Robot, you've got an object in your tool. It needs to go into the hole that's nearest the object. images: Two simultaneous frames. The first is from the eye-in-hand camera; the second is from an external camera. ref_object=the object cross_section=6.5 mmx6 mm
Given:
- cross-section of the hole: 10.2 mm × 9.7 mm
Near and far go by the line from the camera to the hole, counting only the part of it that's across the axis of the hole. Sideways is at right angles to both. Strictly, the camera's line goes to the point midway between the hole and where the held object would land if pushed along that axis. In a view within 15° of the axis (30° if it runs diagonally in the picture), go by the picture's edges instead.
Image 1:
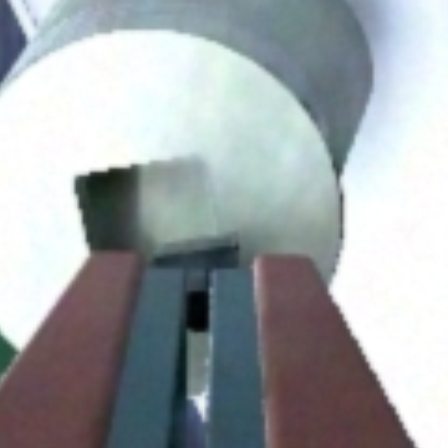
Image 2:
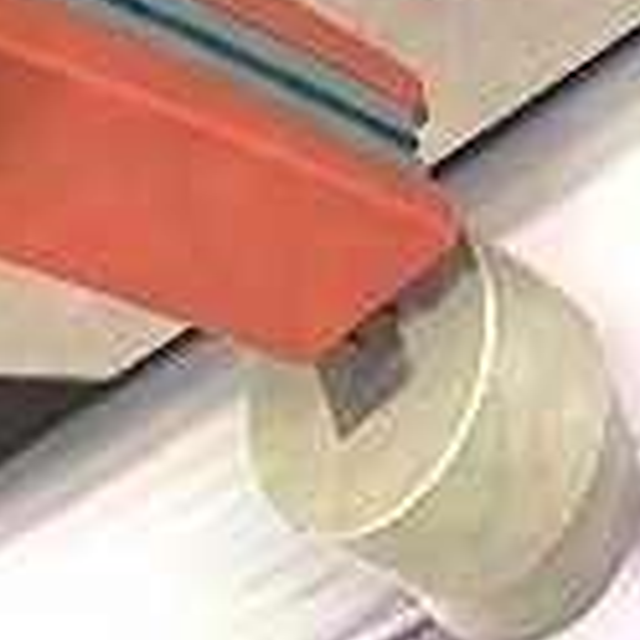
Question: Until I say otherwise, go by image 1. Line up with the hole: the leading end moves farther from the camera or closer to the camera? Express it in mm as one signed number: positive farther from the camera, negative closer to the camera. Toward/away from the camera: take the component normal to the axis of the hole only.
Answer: -2.8
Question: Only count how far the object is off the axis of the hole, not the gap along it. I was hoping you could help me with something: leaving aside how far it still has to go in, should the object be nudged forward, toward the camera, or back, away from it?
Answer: forward
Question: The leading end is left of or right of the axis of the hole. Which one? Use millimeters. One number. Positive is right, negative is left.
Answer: 4.4
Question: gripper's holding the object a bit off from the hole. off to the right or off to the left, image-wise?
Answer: to the right
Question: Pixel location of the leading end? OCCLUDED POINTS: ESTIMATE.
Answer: (201, 269)
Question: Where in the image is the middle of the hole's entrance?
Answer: (149, 224)
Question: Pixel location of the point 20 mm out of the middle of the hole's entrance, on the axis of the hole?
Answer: (134, 312)
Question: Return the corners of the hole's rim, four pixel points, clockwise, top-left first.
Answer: (71, 176), (202, 153), (225, 272), (98, 294)
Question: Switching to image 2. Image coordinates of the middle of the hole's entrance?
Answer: (361, 365)
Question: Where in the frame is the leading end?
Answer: (372, 302)
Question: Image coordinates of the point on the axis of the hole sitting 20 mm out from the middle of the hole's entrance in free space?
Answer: (188, 269)
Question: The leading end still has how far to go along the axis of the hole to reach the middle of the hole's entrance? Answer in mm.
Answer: 1.1 mm
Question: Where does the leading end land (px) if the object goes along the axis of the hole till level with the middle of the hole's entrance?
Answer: (380, 307)
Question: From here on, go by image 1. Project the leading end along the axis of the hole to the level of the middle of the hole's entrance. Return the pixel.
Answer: (201, 265)
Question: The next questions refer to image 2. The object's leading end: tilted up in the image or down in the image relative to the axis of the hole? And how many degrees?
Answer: Up, 1°
